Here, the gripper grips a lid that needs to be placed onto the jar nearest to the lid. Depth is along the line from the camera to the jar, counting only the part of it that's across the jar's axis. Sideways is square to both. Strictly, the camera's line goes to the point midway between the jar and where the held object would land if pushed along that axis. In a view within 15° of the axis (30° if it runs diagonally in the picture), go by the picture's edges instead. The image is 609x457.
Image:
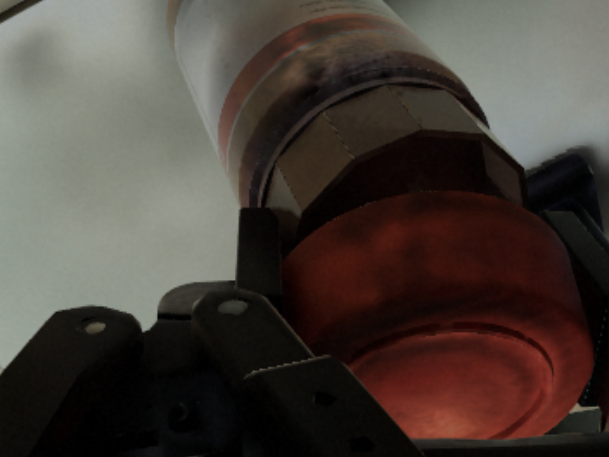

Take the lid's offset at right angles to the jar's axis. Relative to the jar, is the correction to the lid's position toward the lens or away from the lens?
Toward the lens

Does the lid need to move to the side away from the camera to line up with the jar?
No

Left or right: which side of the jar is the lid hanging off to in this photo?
left

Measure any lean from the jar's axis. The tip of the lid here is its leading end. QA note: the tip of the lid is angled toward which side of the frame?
Right

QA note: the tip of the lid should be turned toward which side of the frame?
Left
